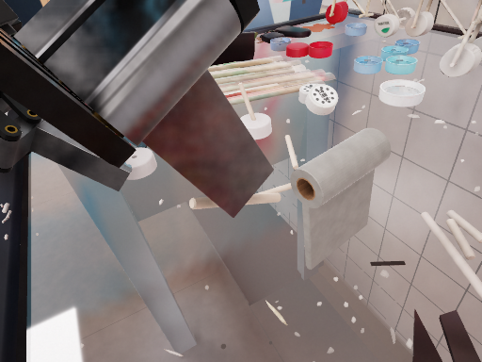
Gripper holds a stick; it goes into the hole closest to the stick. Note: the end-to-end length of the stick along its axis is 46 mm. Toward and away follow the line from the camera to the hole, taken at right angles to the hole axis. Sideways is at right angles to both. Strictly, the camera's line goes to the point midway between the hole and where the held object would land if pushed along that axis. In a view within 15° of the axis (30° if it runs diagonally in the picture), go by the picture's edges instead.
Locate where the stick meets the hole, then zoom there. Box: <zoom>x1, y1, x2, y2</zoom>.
<zoom>240, 150, 350, 260</zoom>
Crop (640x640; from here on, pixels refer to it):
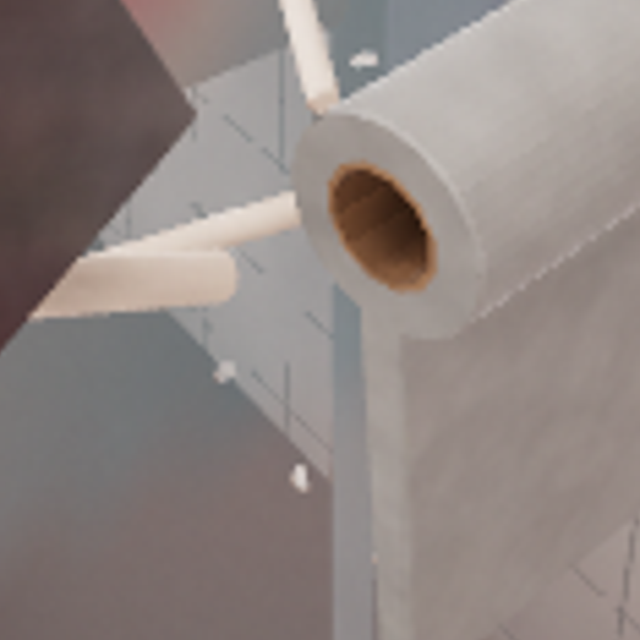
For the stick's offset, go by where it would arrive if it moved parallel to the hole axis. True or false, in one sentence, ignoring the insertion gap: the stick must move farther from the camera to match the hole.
False, it must not move farther from the camera.
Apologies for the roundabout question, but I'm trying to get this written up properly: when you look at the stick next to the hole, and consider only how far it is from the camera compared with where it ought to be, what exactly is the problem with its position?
It's too far from the camera
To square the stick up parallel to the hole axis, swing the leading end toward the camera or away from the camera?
toward
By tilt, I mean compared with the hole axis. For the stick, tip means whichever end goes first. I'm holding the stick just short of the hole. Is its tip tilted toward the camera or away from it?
Away from the camera.
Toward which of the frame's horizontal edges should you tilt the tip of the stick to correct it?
Toward the top edge
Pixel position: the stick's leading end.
(221, 275)
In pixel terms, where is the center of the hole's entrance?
(380, 227)
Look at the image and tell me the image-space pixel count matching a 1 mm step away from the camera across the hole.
7.5
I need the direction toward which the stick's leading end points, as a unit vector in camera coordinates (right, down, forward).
[0.74, -0.01, 0.67]
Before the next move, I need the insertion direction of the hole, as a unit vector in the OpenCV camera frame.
[0.79, -0.44, 0.44]
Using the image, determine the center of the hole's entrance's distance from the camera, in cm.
14.7 cm
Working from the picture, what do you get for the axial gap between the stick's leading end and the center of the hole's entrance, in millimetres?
11.1
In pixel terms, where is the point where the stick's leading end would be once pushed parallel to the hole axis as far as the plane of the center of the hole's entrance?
(323, 212)
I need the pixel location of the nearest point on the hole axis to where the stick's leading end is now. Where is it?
(276, 294)
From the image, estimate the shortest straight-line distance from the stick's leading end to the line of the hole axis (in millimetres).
6.4
